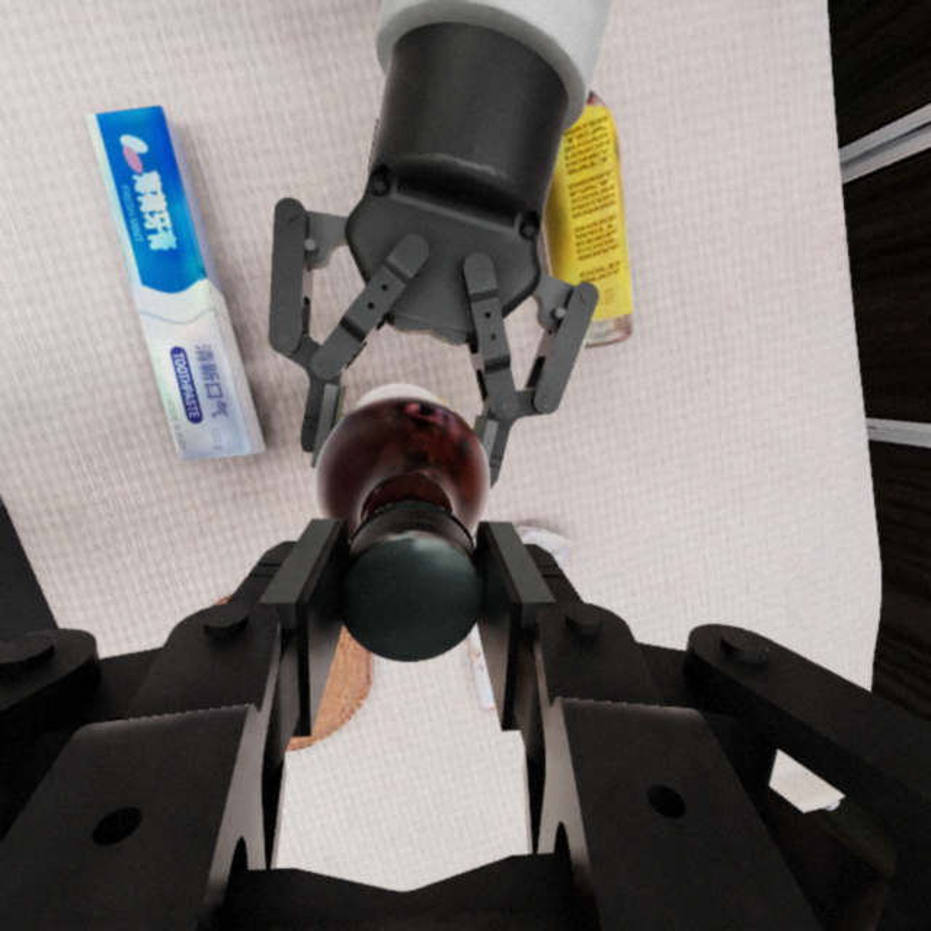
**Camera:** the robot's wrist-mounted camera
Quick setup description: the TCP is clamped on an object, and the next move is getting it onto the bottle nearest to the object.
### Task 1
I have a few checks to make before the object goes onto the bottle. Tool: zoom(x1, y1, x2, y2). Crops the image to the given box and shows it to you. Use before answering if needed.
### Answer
zoom(310, 420, 550, 660)
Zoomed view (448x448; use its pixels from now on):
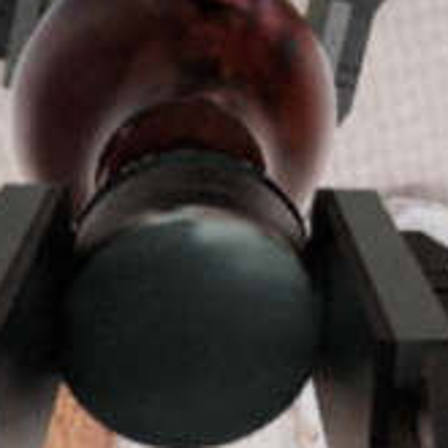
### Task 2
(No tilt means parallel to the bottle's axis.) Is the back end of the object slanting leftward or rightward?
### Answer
It slants leftward.
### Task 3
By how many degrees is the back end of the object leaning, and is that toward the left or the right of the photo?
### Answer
2°, toward the left.
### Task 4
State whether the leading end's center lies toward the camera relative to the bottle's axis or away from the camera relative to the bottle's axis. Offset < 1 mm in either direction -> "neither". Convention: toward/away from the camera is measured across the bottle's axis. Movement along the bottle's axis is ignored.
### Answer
away
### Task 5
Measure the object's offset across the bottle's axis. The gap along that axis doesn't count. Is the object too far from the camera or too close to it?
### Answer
Too far from the camera, by 4 mm.
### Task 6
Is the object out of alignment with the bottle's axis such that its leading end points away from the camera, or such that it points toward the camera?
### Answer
toward
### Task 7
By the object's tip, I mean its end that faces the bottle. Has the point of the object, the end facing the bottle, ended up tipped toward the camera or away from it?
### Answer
Toward the camera
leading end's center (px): [190, 263]
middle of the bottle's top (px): [184, 212]
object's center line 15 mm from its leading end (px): [190, 327]
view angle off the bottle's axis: 18 degrees
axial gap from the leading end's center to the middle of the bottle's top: 9 mm
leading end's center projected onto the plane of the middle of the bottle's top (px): [189, 237]
